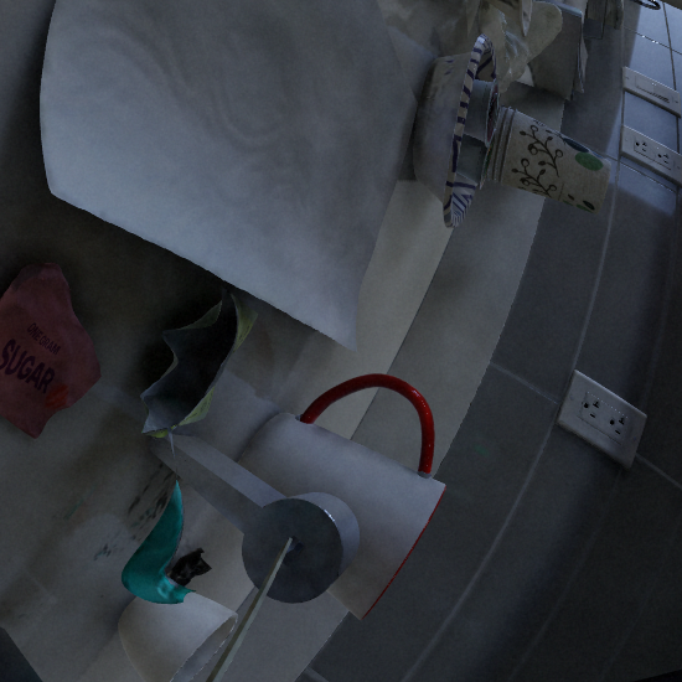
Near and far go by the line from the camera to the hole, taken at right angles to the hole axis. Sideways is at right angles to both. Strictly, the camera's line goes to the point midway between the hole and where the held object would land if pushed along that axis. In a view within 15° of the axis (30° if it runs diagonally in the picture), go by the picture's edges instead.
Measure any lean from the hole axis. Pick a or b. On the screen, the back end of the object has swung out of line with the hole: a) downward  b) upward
a
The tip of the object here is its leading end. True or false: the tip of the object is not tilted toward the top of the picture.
False
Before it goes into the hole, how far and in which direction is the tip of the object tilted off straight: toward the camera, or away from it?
4° away from the camera
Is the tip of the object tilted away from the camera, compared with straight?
Yes
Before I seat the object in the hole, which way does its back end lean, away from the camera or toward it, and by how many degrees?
Toward the camera, by 4 degrees.
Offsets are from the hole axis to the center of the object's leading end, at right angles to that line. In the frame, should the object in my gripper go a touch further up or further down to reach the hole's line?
down
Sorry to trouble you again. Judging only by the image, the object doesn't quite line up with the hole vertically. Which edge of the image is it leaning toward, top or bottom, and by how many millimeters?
Top, 3.0 mm
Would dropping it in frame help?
Yes
